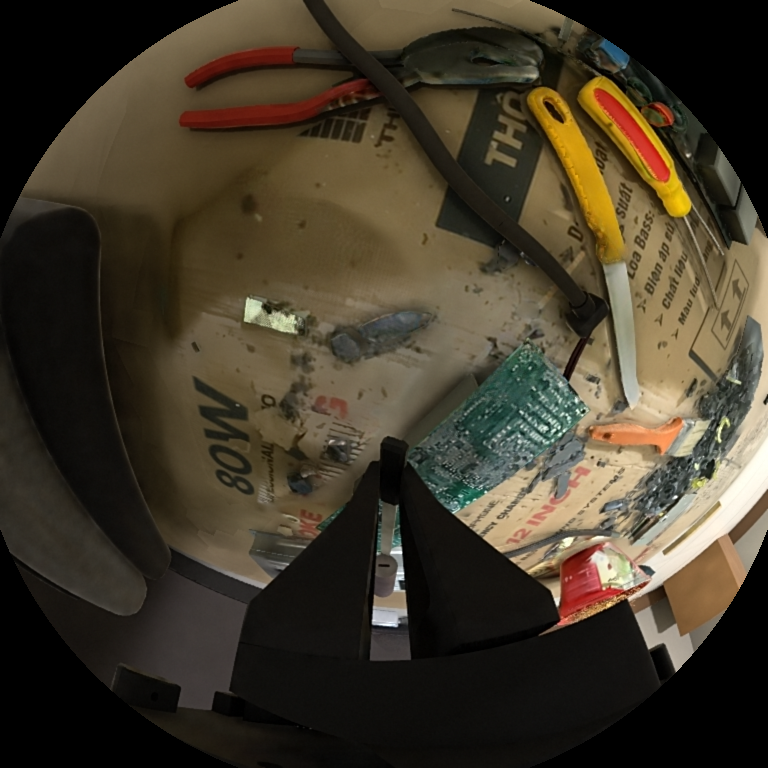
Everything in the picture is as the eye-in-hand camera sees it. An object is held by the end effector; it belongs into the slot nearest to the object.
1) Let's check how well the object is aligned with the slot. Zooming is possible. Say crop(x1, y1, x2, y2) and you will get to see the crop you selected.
crop(350, 500, 450, 600)
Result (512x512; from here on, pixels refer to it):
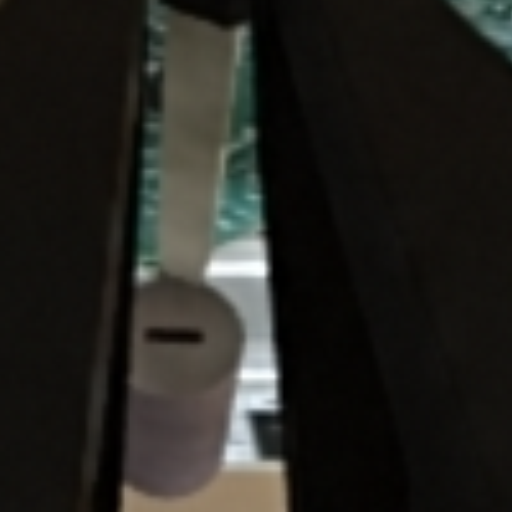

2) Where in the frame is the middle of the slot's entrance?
(174, 336)

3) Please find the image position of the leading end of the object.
(181, 277)

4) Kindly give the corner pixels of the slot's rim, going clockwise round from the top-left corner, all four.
(145, 327), (204, 330), (203, 345), (144, 341)

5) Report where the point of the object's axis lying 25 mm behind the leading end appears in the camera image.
(187, 207)

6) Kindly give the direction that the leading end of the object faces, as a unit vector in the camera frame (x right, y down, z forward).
[-0.02, 0.80, 0.60]

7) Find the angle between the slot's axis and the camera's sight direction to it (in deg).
22

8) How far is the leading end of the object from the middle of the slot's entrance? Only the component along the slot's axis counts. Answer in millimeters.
3.0 mm

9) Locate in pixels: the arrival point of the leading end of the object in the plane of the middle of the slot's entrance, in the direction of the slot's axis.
(180, 286)

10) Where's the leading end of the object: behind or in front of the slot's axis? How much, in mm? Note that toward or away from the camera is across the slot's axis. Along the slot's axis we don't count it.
7.3 mm behind

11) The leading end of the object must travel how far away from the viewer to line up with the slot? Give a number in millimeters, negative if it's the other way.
-7.3

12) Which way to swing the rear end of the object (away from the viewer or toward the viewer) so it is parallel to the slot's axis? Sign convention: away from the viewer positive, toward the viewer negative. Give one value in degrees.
5

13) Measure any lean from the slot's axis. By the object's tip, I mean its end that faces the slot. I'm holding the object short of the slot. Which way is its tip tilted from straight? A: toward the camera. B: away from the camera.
B

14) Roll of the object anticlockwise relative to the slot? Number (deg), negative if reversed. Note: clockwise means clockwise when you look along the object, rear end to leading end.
-20
